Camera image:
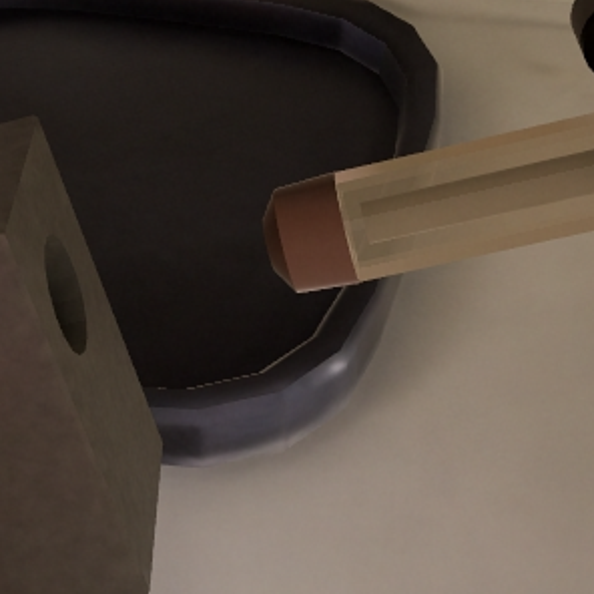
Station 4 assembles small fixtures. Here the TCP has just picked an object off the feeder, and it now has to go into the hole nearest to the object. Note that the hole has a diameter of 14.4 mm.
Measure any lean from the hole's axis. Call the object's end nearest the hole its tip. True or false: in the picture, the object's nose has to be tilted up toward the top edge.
False

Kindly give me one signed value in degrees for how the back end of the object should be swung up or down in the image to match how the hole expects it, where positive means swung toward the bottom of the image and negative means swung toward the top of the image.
-2°

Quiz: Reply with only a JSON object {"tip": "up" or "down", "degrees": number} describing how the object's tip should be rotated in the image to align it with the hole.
{"tip": "down", "degrees": 2}

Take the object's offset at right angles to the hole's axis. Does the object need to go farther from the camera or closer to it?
Farther from the camera, by 3.2 mm.
